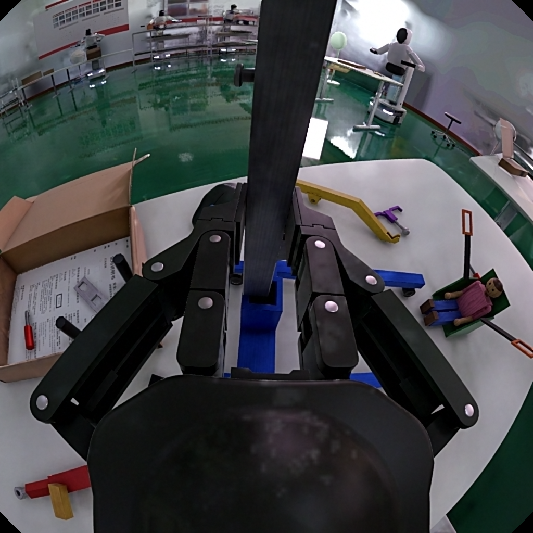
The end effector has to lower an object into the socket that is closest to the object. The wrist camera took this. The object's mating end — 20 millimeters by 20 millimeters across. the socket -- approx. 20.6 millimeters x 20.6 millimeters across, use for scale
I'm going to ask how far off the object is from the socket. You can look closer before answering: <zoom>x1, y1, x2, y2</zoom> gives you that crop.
<zoom>200, 210, 310, 320</zoom>
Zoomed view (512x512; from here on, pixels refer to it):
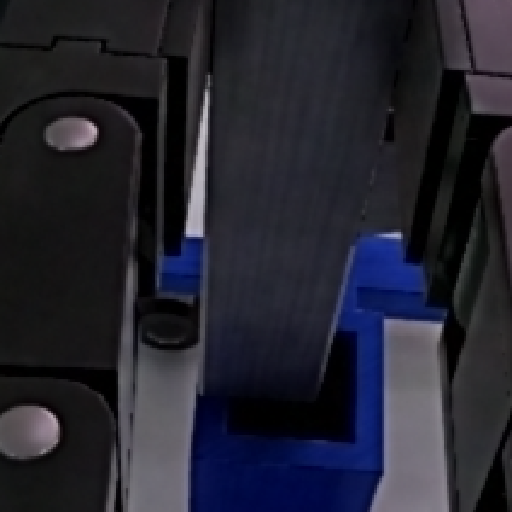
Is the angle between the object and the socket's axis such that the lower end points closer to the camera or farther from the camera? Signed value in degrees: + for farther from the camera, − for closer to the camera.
4
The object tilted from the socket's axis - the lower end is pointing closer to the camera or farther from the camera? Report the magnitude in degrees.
4° farther
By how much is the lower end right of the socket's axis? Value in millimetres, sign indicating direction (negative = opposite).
-6
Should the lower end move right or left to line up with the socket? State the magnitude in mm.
6 mm right
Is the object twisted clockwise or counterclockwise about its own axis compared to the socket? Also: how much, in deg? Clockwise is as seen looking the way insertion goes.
1° counterclockwise
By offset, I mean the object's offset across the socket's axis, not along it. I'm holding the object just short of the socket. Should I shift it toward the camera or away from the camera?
I should shift it toward the camera.
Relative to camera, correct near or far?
Near
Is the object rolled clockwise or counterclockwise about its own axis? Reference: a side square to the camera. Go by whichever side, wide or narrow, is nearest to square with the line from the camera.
counterclockwise
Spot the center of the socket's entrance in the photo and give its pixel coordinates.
(291, 381)
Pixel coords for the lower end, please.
(260, 348)
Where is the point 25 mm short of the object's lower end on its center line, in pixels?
(270, 274)
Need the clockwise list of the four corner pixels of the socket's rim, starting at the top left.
(233, 323), (354, 334), (352, 442), (224, 432)
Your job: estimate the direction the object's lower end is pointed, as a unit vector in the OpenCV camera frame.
[-0.10, 0.52, 0.85]
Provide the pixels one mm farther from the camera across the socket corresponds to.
5.1
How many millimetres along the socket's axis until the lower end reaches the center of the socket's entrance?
2 mm
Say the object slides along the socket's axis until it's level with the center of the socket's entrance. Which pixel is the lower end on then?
(259, 354)
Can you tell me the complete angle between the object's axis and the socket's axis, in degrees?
4
